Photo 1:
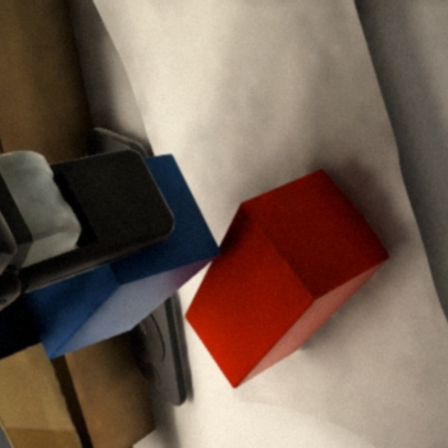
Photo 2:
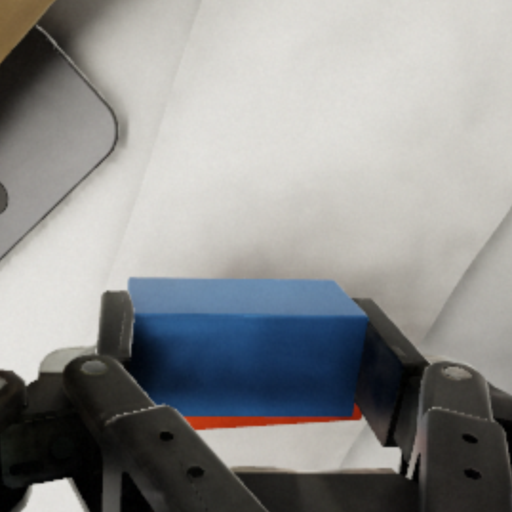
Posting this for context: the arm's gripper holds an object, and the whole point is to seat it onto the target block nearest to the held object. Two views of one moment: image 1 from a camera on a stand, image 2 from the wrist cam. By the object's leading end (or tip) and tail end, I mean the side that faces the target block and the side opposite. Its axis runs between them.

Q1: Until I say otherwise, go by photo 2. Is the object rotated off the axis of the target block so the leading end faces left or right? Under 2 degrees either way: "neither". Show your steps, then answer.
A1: Leading end at [228, 324]
20 mm back along its center line: [239, 353]
If it were straight, that would be at [226, 358]
The difference has a component of 12.8 px right
At about 3.86 px/mm, that's 12.8 / 3.86 = 3.3 mm
Its tail end leans asin(3.3 / 20) = 9° that way, so its leading end points left
Answer: left
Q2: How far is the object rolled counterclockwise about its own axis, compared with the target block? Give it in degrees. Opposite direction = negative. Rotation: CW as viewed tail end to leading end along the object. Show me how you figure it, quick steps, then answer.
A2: Across its leading end, its midline runs from [127, 322] to [328, 325]
Matched to the target block, that would run from [128, 340] to [329, 307]
So it's rolled about 11° clockwise
Answer: -11
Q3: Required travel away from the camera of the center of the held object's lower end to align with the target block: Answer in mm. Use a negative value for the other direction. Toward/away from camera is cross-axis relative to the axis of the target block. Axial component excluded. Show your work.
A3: Photo 2: leading end at [228, 324], target block at [264, 391]
Photo 1: leading end at [149, 252], target block at [236, 309]
Let g be the gap along the axis, d the offset away from photo 2's camera, and s the offset to the right in photo 2
s ≈ -10.9 mm
In photo 2 it looks -19.5 mm out along the axis: 0.54 g + 0.84 d + 0.04 s = -19.5
In photo 1 it looks 13.7 mm out along the axis: 0.87 g - 0.07 d - 0.48 s = 13.7
Solving: g = 7.5 mm, d = -27.5 mm
Answer: 27.5
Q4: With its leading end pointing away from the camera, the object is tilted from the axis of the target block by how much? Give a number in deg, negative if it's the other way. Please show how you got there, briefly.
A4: If it were straight, the object would be seen about 27° from end-on
It's seen about 24° from end-on
Its tail end leans 27 - 24 = 3° toward the camera, so its leading end points away from the camera
Answer: 3
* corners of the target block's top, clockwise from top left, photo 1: [239, 200], [317, 300], [233, 391], [182, 316]
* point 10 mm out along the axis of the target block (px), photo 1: [205, 326]
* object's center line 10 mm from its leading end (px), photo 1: [119, 261]
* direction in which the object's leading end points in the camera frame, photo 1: [0.77, -0.26, 0.58]
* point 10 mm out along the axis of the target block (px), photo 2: [265, 409]
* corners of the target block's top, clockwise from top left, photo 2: [165, 360], [361, 343], [363, 421], [179, 433]
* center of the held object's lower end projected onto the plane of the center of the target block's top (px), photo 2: [229, 312]
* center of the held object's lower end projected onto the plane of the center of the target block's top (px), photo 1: [171, 243]
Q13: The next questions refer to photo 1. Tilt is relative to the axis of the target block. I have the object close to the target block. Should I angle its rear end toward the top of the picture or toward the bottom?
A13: Bottom
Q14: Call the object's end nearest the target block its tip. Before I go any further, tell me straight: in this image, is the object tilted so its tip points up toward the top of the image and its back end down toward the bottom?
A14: No
